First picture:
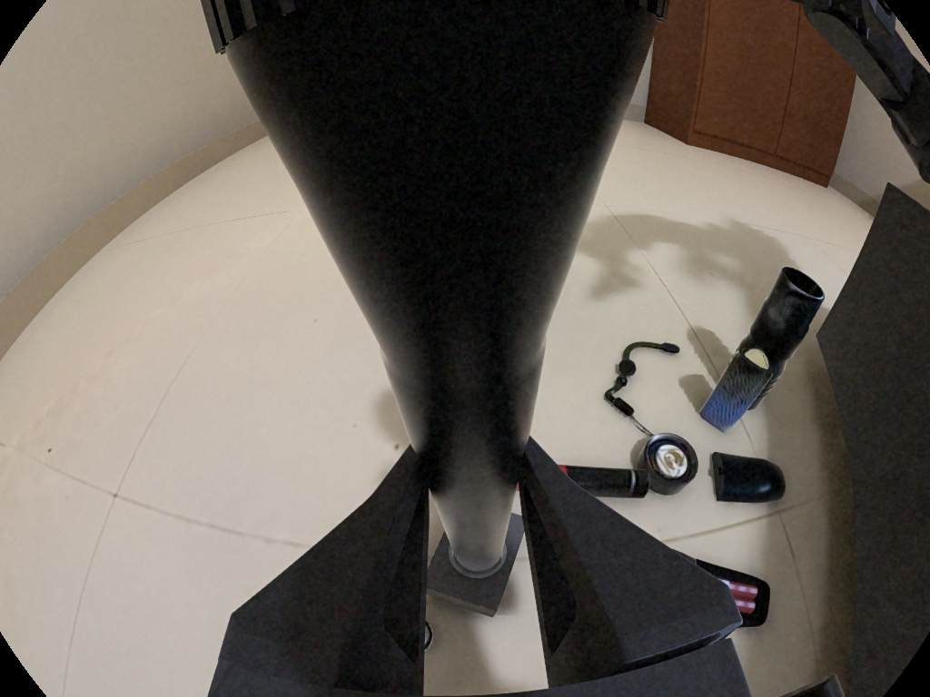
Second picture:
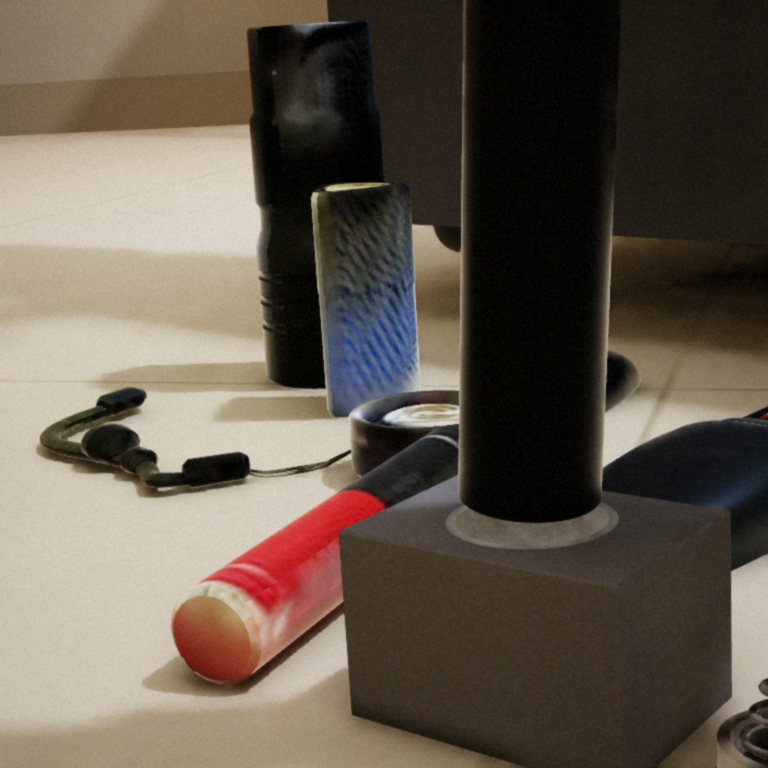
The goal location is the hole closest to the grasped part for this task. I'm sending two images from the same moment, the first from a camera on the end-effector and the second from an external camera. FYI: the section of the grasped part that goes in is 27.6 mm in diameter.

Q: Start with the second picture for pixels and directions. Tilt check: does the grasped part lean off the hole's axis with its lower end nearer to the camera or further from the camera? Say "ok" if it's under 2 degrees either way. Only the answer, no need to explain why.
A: further
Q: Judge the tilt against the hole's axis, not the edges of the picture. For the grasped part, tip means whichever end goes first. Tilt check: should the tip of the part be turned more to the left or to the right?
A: right
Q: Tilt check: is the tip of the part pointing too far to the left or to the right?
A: left
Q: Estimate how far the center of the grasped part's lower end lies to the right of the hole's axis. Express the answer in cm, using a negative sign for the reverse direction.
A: -0.02
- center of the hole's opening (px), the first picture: [477, 550]
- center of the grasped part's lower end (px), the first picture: [478, 548]
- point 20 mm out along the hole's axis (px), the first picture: [478, 541]
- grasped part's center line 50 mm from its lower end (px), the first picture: [476, 526]
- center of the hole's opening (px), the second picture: [531, 519]
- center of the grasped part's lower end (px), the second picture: [529, 497]
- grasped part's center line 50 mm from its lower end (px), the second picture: [535, 242]
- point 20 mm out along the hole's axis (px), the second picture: [527, 419]
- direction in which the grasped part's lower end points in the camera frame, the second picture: [0.00, 0.96, 0.28]
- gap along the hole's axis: 0.44 cm
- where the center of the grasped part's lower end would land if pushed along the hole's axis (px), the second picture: [530, 518]
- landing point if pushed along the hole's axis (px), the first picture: [478, 550]
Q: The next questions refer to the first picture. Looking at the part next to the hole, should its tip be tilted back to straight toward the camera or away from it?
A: Its tip should be tilted back toward the camera.
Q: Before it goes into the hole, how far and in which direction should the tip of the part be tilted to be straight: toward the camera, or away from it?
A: 4° toward the camera
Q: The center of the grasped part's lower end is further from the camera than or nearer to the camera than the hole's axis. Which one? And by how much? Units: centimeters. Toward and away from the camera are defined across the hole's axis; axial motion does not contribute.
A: further, 0.03 cm
